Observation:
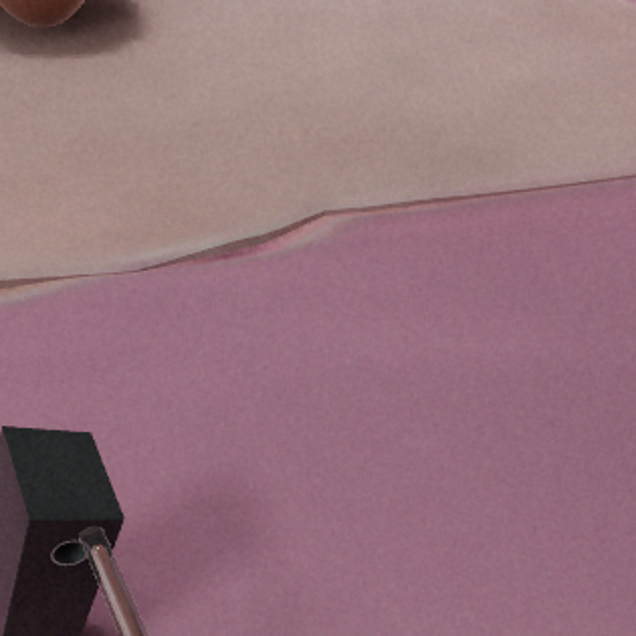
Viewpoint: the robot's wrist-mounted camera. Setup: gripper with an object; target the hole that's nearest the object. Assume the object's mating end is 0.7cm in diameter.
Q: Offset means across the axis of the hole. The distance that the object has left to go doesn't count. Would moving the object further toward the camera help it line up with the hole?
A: No

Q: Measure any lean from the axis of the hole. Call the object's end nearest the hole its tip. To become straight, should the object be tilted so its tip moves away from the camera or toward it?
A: It should be tilted so its tip moves away from the camera.

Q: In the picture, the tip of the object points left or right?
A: left

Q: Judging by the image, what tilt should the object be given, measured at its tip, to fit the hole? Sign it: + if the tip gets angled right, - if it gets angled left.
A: 4°

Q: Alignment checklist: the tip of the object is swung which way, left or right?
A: left

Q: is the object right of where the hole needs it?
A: yes

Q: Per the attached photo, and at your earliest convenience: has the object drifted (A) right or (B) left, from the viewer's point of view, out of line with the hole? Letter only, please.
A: A
